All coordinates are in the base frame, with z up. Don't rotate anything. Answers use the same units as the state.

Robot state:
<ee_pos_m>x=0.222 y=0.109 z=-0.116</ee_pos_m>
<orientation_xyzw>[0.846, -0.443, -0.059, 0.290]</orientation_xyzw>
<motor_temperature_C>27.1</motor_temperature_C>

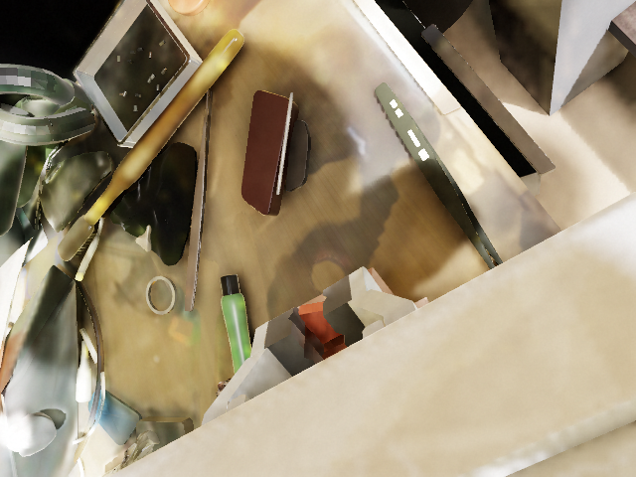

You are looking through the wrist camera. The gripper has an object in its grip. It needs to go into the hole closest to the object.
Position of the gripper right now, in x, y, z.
x=0.222 y=0.109 z=-0.116
